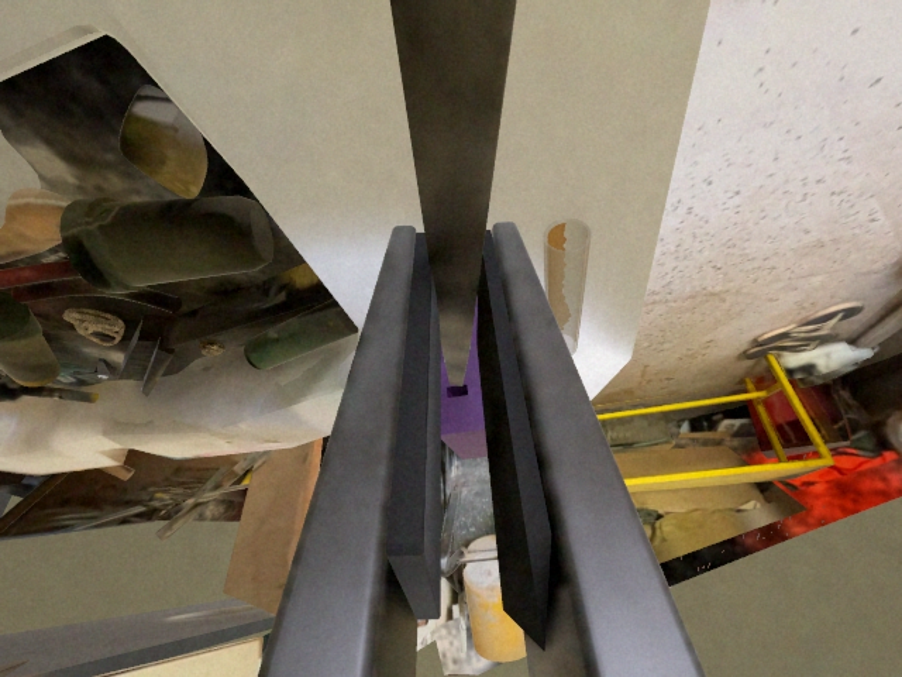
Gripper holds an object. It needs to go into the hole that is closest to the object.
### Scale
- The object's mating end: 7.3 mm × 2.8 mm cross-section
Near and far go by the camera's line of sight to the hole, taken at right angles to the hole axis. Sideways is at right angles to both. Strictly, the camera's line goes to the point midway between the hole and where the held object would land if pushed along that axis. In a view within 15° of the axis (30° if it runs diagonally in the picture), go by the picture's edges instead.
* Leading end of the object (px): [456, 382]
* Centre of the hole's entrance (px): [457, 391]
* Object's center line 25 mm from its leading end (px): [456, 371]
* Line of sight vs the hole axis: 25 deg
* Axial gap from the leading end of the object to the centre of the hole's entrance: 11 mm
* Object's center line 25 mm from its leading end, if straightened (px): [441, 358]
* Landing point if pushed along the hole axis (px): [461, 391]

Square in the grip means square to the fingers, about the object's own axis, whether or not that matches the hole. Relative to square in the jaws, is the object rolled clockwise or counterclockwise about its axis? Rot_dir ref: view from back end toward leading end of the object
Clockwise

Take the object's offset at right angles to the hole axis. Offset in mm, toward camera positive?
1 mm

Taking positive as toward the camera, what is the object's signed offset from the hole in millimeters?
+1 mm

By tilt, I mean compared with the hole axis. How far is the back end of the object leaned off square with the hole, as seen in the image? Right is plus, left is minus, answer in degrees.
5°

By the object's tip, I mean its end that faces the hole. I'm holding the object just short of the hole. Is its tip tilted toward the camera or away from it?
Away from the camera.

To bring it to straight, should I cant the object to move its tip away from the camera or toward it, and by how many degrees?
Tip toward the camera, 18°

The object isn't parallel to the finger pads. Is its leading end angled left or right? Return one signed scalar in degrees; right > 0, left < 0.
0

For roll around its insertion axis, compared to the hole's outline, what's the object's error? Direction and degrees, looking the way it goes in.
Clockwise 14°

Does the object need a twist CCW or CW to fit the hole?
It needs a 14° twist CCW.
